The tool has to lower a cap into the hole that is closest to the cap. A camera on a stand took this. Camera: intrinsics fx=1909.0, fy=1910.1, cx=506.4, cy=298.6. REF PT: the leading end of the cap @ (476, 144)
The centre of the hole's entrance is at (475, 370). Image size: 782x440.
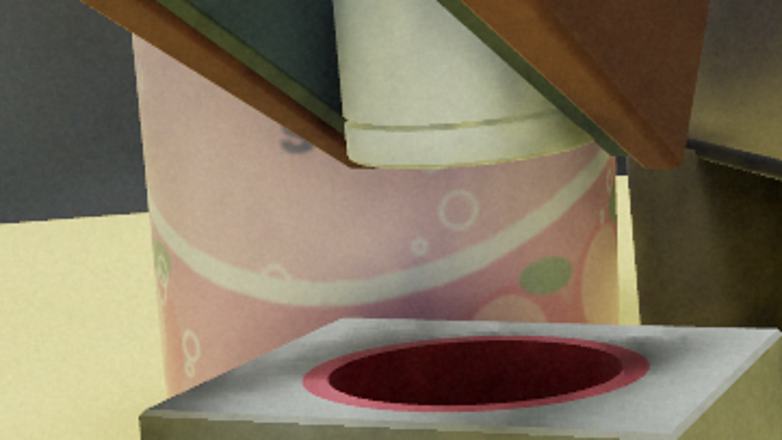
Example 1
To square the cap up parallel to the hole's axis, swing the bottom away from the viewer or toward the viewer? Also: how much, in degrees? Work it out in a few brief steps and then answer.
If it were straight, the cap would be seen about 84° from end-on
It's seen about 81° from end-on
Its tail end leans 84 - 81 = 3° toward the viewer, so its bottom points away from the viewer
So: toward, 3°

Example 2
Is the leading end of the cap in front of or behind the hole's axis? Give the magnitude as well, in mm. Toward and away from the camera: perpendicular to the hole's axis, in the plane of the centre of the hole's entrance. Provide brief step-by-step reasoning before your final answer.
Bottom at (476, 144), hole at (475, 370)
Gap along the axis ≈ 23.3 mm
Pushed straight in, it lands at (487, 367)
Its miss has a component of 2.7 px away from the viewer
Scale that way ≈ 2.06 px/mm
Offset = 2.7 / 2.06 = 1.3 mm
So: behind, 1.3 mm

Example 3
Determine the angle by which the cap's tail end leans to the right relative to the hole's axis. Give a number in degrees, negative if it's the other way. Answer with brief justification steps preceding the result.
Bottom at (476, 144)
10 mm back along its center line: (466, 47)
If it were straight, that would be at (472, 46)
The difference has a component of 5.5 px to the left
At about 9.88 px/mm, that's 5.5 / 9.88 = 0.6 mm
Its tail end leans asin(0.6 / 10) = 3° that way, so its bottom points to the right
So: -3
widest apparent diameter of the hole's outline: 296 px
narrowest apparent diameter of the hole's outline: 64 px
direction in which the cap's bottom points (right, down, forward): [0.10, 0.97, 0.23]
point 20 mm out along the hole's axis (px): (466, 178)
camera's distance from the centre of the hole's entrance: 19.8 cm
